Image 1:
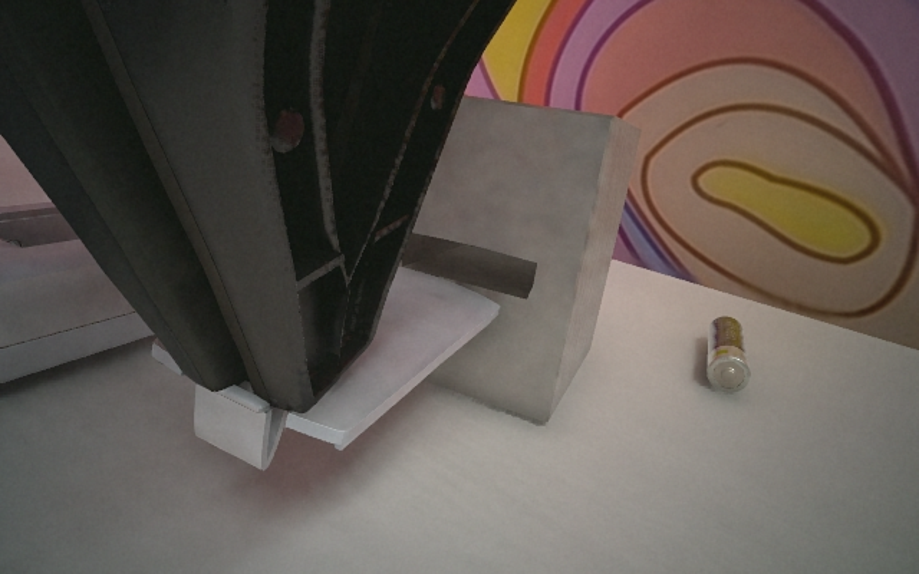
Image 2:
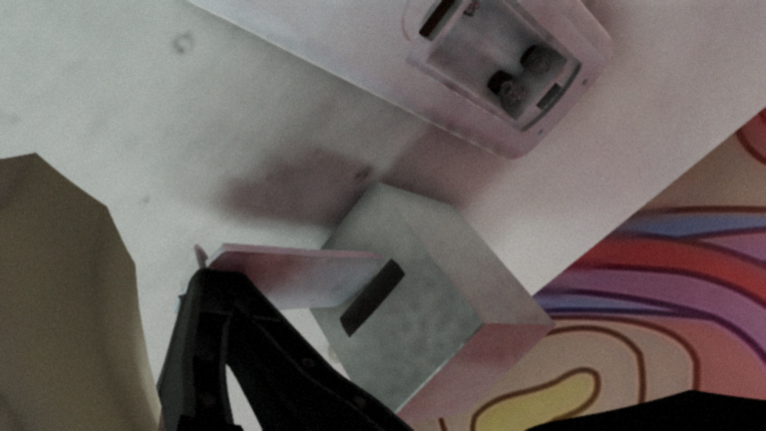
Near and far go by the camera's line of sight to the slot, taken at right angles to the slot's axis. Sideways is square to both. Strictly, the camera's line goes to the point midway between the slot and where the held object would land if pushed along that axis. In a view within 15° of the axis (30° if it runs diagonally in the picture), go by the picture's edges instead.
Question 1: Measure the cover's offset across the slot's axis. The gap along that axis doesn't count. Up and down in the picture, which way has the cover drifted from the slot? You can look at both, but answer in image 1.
Down

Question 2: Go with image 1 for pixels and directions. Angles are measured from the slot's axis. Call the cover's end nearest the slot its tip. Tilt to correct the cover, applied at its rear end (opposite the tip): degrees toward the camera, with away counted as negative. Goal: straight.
-4°

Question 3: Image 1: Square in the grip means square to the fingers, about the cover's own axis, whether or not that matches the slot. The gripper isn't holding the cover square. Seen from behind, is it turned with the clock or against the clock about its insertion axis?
It's turned with the clock.

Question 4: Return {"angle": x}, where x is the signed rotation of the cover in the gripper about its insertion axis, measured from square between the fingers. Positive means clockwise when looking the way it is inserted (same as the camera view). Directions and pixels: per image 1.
{"angle": 5}

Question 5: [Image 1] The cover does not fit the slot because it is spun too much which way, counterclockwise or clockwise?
clockwise

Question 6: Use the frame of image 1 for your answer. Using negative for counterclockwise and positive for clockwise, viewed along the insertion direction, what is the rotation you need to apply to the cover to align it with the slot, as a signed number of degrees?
-6°

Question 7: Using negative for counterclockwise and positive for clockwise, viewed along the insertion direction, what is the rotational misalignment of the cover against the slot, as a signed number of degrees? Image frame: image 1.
+6°

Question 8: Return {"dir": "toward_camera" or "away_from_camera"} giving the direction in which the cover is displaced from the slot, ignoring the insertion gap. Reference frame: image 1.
{"dir": "away_from_camera"}

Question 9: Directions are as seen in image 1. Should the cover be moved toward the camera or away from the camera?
toward the camera

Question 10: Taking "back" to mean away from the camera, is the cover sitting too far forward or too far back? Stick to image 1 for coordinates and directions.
too far back
